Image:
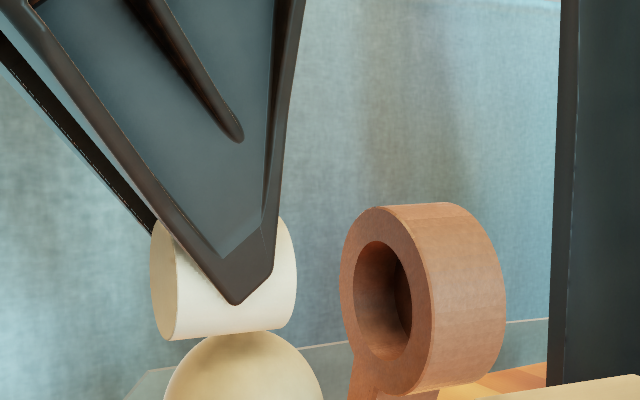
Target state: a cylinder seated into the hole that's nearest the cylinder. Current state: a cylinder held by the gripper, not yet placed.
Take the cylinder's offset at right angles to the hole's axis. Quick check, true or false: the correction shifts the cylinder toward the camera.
False
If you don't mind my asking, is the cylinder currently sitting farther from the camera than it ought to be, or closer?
closer
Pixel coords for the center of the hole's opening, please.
(380, 300)
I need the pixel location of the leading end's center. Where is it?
(275, 270)
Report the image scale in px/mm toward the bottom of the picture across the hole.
3.7
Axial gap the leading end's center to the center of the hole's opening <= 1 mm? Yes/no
No
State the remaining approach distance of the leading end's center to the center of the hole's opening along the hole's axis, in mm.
32.2 mm
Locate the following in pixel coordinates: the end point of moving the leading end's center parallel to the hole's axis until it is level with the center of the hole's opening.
(387, 259)
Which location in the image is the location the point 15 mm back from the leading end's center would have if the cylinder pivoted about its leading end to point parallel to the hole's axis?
(217, 275)
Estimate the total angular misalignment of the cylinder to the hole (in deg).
1
